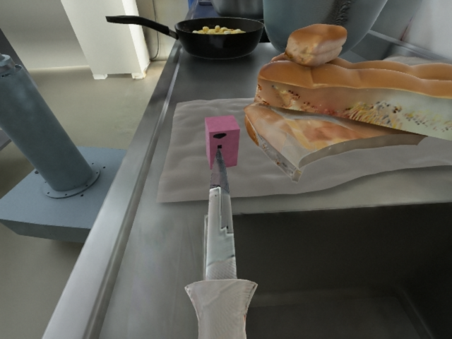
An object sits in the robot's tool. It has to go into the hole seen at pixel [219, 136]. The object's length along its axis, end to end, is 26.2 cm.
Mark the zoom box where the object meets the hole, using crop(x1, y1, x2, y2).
crop(160, 90, 260, 190)
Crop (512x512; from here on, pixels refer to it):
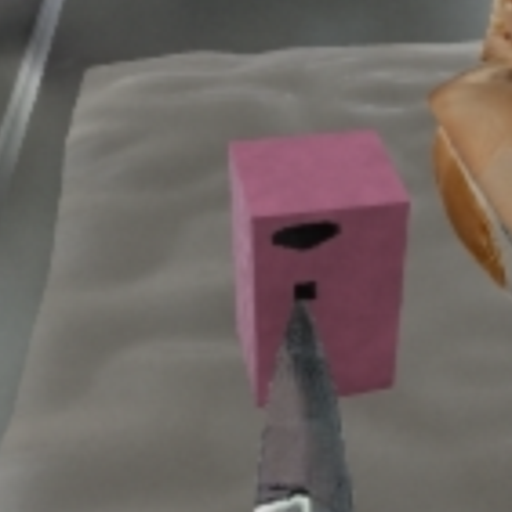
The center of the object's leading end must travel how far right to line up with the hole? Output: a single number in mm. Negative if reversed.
5.9
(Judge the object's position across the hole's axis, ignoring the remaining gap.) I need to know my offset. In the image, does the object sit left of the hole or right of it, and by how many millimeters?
Left of it, 5.9 mm
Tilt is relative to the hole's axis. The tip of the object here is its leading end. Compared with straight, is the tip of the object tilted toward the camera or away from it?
The tip is tilted 7° away from the camera.
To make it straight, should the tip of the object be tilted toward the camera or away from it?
The tip should be tilted 7° toward the camera.
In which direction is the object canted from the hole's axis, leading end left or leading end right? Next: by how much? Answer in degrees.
Right, 9°
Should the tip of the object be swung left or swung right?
It should be swung left.
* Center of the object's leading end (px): x=300, y=303
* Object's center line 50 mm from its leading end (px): x=303, y=461
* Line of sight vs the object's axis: 34°
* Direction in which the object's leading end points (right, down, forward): [-0.04, -0.64, 0.76]
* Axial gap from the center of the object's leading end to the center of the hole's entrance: 18.5 mm
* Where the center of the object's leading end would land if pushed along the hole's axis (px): x=284, y=253
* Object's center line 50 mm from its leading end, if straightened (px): x=355, y=469
